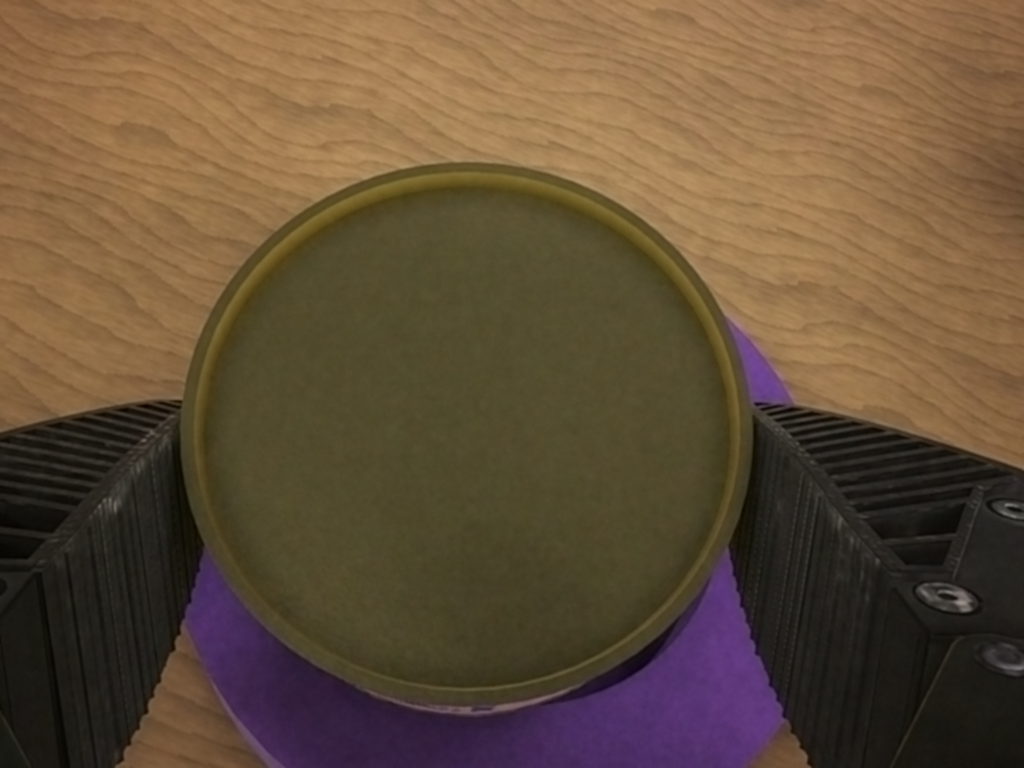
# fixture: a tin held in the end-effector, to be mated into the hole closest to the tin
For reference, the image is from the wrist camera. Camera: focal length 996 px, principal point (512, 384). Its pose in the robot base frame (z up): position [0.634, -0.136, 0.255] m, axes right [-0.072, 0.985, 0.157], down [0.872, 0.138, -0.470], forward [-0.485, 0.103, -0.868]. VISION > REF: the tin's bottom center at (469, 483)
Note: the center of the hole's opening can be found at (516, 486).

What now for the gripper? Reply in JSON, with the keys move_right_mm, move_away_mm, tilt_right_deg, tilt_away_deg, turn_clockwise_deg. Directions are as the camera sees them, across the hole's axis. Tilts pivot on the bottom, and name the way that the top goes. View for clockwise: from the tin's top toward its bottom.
{"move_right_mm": 7.9, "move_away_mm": 7.9, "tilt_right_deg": 4, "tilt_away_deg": 10, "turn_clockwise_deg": 0}

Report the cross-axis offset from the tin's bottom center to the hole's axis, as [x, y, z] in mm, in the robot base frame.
[-5.7, 9.6, 0.0]

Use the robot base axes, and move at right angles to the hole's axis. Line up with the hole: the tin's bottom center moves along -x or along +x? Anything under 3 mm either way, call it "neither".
-x

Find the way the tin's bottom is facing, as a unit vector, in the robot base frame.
[-0.15, 0.10, -0.98]

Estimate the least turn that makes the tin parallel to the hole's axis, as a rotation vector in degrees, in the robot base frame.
[-6, -9, 0]
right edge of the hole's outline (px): (716, 560)
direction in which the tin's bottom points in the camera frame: [-0.04, 0.34, 0.94]
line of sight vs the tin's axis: 14°
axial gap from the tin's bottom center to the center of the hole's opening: 11.7 mm
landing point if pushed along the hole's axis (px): (461, 509)
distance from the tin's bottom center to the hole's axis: 11.2 mm
